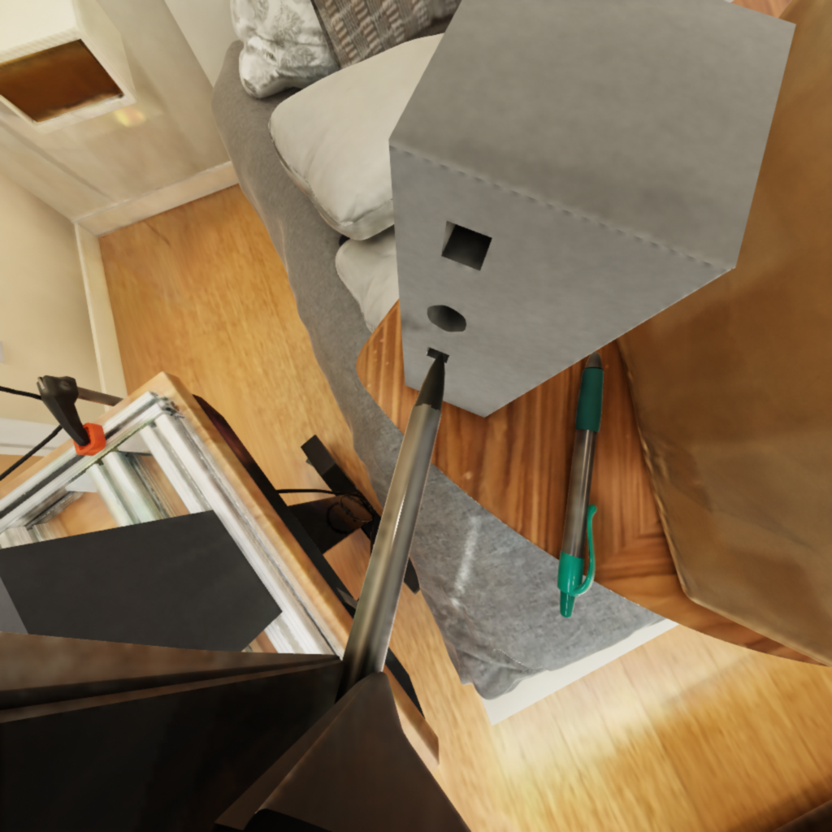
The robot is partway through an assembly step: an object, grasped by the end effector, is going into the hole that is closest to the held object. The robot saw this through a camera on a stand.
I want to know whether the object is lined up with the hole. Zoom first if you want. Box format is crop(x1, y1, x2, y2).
crop(340, 270, 530, 460)
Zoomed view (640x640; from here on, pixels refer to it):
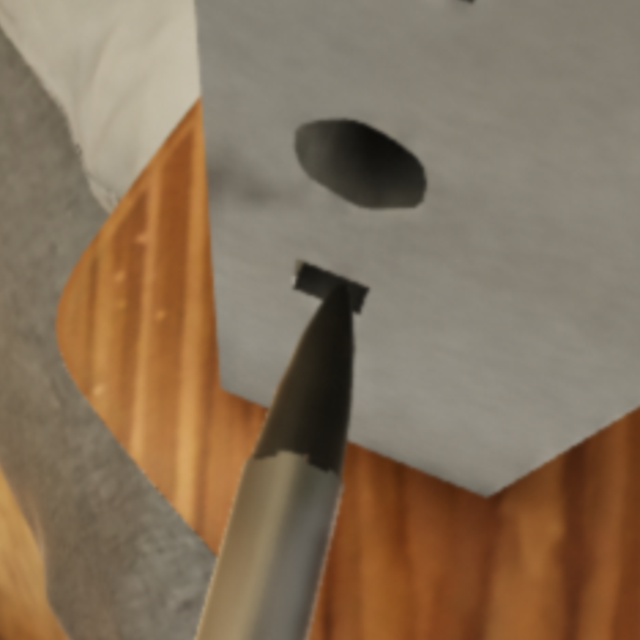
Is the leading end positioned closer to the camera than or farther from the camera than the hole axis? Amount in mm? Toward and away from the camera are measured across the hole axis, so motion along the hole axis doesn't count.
Farther, 8.2 mm
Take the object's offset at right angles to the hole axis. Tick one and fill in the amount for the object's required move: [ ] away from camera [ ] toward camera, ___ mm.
Toward camera, 8.2 mm
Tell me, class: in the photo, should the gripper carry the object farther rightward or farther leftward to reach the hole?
It should carry it farther leftward.
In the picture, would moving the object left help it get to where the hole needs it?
Yes
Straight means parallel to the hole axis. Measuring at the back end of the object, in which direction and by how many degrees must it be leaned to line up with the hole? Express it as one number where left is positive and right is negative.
+7°
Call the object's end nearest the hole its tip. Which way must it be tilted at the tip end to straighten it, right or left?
right
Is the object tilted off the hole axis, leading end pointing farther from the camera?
Yes
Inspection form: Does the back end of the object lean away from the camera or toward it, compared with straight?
The back end leans 13° toward the camera.
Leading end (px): [341, 288]
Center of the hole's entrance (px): [359, 167]
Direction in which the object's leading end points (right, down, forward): [0.24, -0.90, 0.37]
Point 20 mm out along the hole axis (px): [264, 388]
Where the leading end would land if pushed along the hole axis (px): [369, 222]
